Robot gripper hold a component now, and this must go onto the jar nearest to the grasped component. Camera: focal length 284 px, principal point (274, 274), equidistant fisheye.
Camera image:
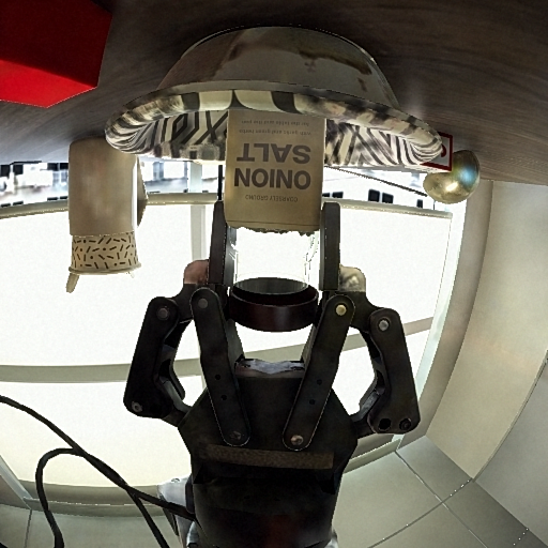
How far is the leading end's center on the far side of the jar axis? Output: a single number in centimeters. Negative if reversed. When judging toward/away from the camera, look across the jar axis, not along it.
-0.54

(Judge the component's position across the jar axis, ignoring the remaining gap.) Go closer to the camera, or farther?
Farther.

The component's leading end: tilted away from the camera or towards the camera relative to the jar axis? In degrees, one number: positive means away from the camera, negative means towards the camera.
0
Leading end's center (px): (274, 289)
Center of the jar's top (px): (270, 281)
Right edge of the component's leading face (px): (318, 291)
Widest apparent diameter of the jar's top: 76 px
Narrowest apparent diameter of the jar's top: 23 px
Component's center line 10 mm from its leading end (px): (273, 308)
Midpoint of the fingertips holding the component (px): (276, 202)
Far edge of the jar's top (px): (271, 271)
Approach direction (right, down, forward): [0.05, -0.96, -0.27]
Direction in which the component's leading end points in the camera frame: [0.05, -0.96, -0.27]
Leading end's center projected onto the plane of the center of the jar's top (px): (274, 285)
